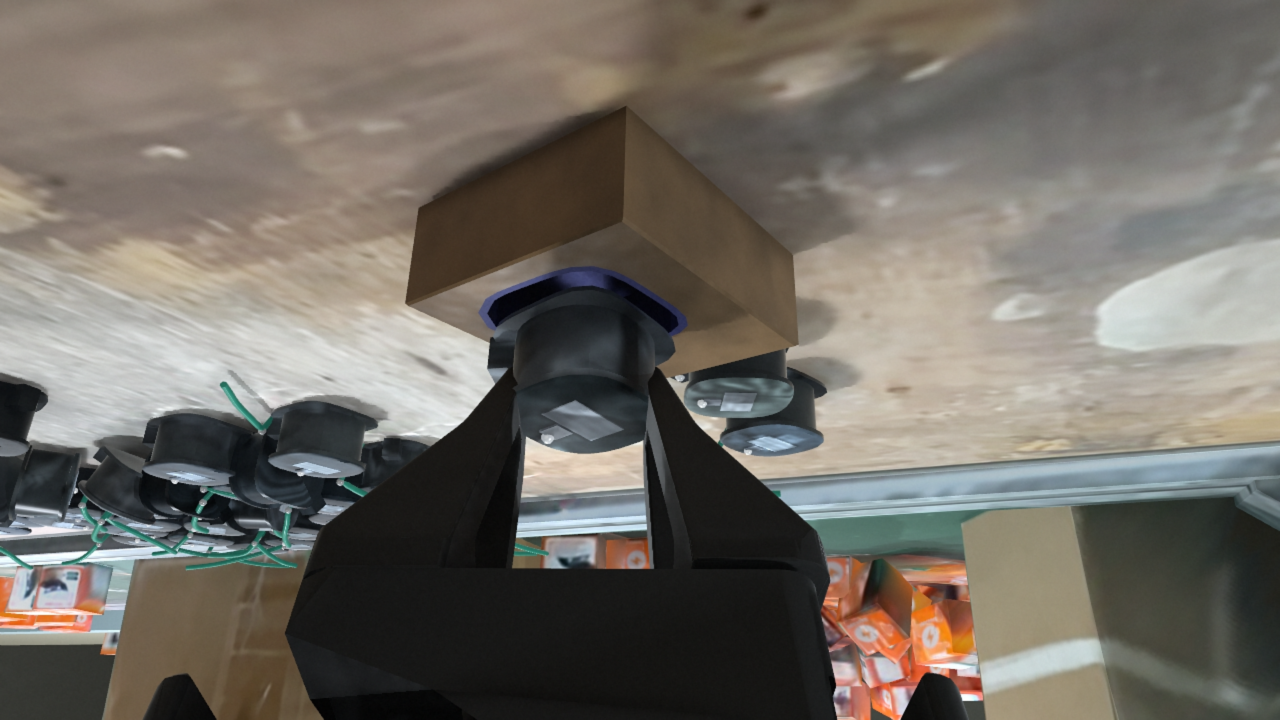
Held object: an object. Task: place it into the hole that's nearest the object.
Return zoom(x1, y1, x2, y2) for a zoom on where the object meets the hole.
zoom(410, 150, 770, 510)
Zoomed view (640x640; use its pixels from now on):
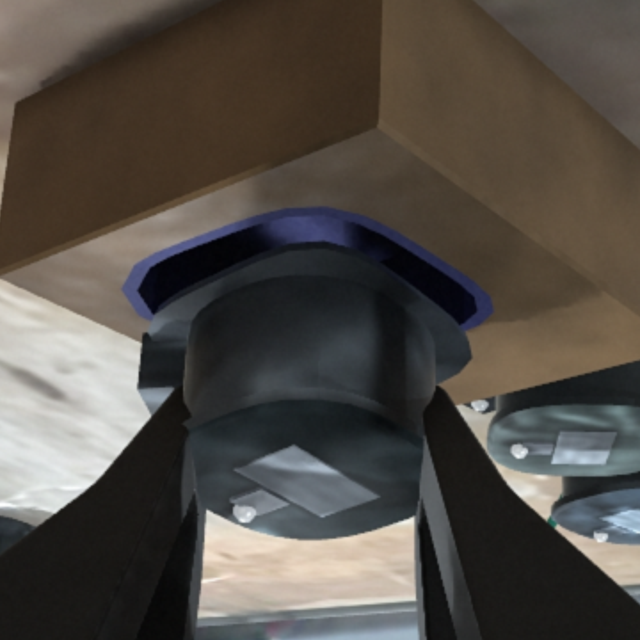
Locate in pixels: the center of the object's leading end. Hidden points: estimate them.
(302, 339)
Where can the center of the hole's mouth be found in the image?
(302, 299)
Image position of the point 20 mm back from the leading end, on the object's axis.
(298, 476)
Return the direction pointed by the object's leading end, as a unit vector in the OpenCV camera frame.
[-0.01, -0.86, 0.52]
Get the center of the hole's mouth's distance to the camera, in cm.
18.8 cm
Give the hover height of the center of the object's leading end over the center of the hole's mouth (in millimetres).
3.9 mm
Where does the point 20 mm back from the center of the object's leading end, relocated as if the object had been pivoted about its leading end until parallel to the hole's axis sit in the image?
(295, 486)
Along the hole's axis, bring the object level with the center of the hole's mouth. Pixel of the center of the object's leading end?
(303, 312)
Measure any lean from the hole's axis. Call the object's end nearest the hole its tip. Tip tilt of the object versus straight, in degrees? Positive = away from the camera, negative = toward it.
+9°
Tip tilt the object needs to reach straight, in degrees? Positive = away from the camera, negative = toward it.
-9°
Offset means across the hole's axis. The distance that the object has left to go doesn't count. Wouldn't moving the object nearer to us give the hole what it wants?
Yes
